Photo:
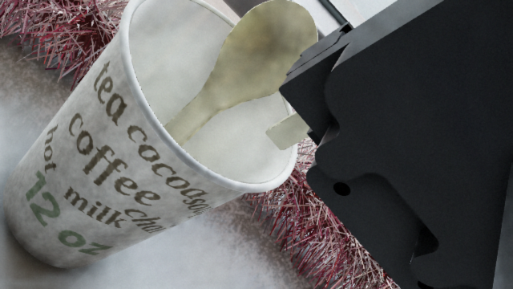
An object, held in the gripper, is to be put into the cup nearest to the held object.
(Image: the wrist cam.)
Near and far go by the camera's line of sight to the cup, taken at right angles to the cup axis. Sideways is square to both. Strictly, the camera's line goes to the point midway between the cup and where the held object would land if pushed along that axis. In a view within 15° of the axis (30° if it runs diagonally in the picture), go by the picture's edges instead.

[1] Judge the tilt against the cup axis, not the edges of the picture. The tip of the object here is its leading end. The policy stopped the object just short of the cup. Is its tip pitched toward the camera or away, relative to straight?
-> Its tip is pitched away from the camera.

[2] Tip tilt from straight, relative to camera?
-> 11° away from the camera.

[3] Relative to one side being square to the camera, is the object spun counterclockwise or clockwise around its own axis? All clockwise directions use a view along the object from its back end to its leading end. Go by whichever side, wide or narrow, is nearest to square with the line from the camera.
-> counterclockwise
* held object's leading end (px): (274, 139)
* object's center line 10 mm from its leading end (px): (293, 129)
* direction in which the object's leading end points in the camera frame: [-0.64, 0.36, 0.68]
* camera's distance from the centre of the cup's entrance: 21.6 cm
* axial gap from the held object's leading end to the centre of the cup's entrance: 9 mm
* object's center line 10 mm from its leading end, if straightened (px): (294, 125)
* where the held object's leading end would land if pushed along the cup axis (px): (256, 151)
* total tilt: 12°
